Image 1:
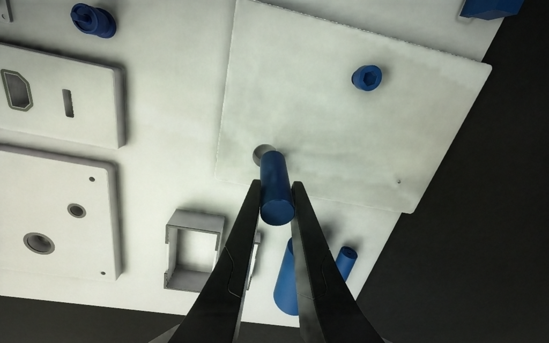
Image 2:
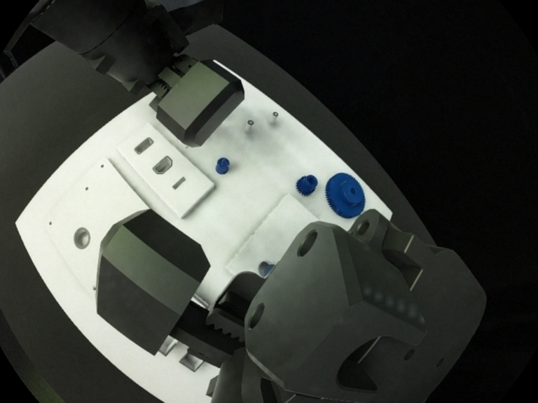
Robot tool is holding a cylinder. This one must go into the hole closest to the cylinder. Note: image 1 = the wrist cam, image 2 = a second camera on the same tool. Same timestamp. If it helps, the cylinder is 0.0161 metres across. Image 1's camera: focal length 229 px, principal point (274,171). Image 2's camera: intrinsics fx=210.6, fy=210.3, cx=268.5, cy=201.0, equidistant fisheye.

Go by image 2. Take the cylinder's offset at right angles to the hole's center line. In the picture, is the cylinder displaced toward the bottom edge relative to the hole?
Yes

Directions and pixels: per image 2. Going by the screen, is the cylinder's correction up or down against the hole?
The correction is up on the screen.

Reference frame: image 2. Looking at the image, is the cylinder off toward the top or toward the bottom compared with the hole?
It's off toward the bottom of the image.

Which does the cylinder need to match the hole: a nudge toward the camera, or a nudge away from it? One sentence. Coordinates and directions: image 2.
It needs a nudge toward the camera.

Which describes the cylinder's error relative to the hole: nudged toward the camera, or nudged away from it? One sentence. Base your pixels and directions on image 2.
It's nudged away from the camera.
